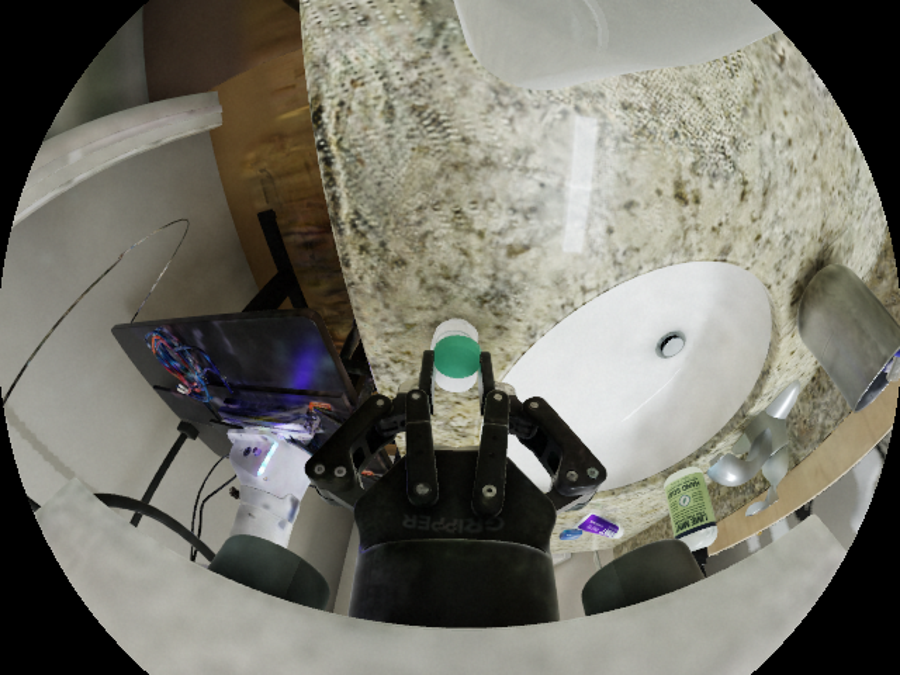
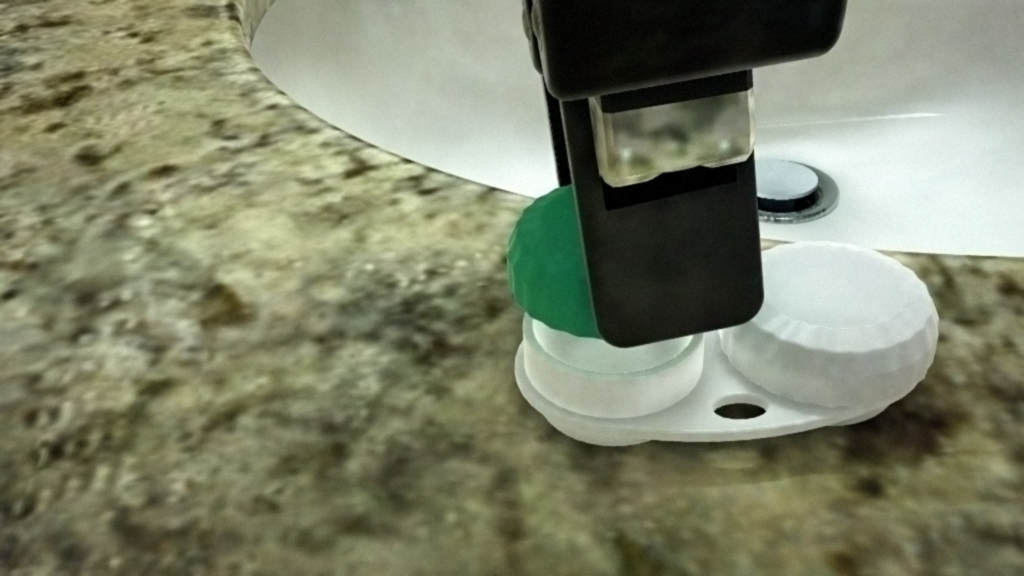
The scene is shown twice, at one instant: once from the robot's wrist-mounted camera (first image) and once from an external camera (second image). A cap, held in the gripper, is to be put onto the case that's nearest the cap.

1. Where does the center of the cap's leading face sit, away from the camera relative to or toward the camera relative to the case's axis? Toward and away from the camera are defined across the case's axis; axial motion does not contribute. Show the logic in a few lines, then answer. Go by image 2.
Image 2: leading end at (617, 277), case at (613, 320)
Image 1: leading end at (457, 353), case at (455, 345)
Let g be the gap along the axis, d the offset away from image 2's camera, and s the offset to the right in image 2
s ≈ 0.6 mm
In image 2 it looks 6.4 mm out along the axis: 0.8 g + 0.59 d = 6.4
In image 1 it looks 2.1 mm across the axis (right is positive): 1.0 d - 0.08 s = 2.1
Solving: g = 6.4 mm, d = 2.1 mm
=> away
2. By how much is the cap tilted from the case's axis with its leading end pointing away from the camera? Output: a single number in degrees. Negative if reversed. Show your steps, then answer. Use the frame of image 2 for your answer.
Leading end at (617, 277)
10 mm back along its center line: (616, 218)
If it were straight, that would be at (618, 218)
The difference has a component of 0.5 px away from the camera
At about 3.67 px/mm, that's 0.5 / 3.67 = 0.1 mm
Its tail end leans asin(0.1 / 10) = 1° that way, so its leading end points toward the camera
=> -1
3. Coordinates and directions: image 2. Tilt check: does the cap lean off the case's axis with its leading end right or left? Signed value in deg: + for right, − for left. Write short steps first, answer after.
Leading end at (617, 277)
10 mm back along its center line: (616, 218)
If it were straight, that would be at (618, 218)
The difference has a component of 1.6 px left
At about 7.08 px/mm, that's 1.6 / 7.08 = 0.2 mm
Its tail end leans asin(0.2 / 10) = 1° that way, so its leading end points right
=> 1
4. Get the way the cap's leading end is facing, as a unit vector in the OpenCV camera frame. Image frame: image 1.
[0.08, -0.64, 0.76]
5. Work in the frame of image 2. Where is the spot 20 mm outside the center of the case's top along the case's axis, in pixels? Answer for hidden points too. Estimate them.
(614, 204)
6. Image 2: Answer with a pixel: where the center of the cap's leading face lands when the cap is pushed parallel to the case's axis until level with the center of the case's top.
(617, 312)
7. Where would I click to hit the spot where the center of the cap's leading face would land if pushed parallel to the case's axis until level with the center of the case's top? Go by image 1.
(458, 346)
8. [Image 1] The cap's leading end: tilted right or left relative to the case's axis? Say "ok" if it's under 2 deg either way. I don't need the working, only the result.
ok
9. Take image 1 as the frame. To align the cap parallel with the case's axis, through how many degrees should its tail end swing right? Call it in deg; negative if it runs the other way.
-1
